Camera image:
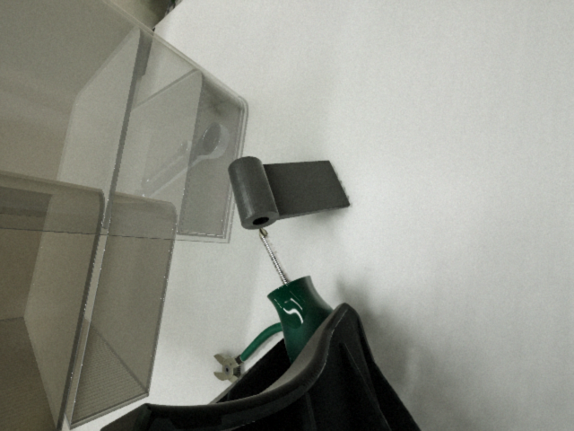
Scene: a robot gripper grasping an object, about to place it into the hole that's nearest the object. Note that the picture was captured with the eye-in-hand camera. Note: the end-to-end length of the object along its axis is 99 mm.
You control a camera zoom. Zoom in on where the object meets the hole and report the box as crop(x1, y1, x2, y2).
crop(200, 180, 300, 280)
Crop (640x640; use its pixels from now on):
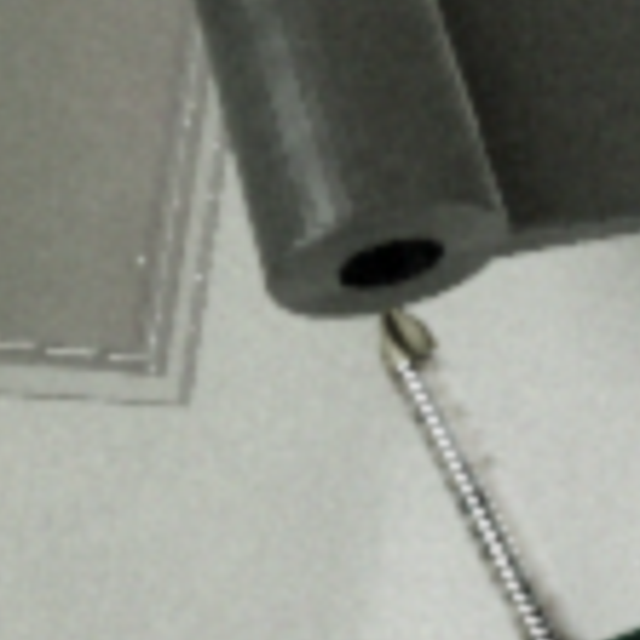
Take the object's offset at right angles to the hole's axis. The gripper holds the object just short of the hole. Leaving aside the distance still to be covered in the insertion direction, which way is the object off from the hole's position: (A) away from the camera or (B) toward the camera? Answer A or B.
A
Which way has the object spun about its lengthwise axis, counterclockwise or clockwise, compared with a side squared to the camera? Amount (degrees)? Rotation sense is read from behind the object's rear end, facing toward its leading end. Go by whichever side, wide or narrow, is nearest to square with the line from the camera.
Hard to tell from this view: somewhere between 32.0° clockwise and 12.0° counterclockwise. A closer look or another angle would help.
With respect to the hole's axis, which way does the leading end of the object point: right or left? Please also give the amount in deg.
Left, 9.4°
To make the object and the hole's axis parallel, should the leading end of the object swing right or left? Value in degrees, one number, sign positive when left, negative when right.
-9.4
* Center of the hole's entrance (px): [390, 264]
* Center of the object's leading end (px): [387, 310]
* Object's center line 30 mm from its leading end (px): [517, 573]
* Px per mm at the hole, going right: 10.1
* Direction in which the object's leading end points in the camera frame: [-0.45, -0.82, 0.34]
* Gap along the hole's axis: 2 mm
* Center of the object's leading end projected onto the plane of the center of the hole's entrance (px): [382, 291]
